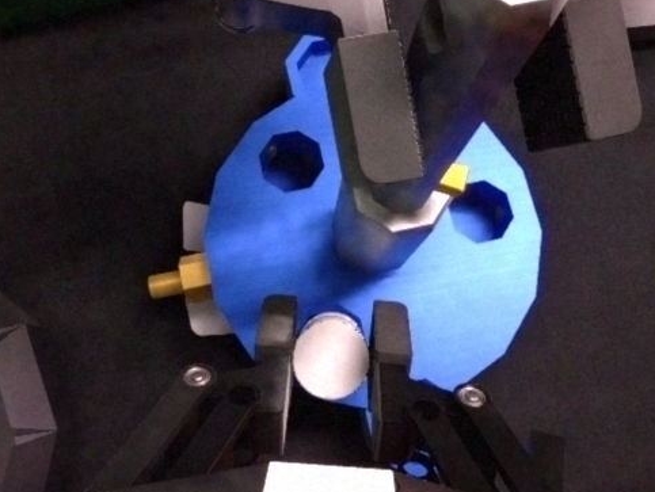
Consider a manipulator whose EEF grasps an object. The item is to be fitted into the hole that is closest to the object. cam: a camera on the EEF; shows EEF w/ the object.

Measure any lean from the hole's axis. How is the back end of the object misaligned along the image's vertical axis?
Tilted down
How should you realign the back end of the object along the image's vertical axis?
Tilt it up
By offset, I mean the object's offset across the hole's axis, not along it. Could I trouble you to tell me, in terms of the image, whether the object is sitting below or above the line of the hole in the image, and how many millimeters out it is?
Below, 2 mm
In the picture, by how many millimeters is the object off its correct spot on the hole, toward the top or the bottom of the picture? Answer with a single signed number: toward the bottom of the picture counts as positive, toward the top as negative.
+2 mm
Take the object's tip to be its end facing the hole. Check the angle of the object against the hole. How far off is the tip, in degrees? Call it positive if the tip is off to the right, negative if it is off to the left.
+3°
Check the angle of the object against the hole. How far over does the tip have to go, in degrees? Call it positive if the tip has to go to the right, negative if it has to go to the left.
-3°
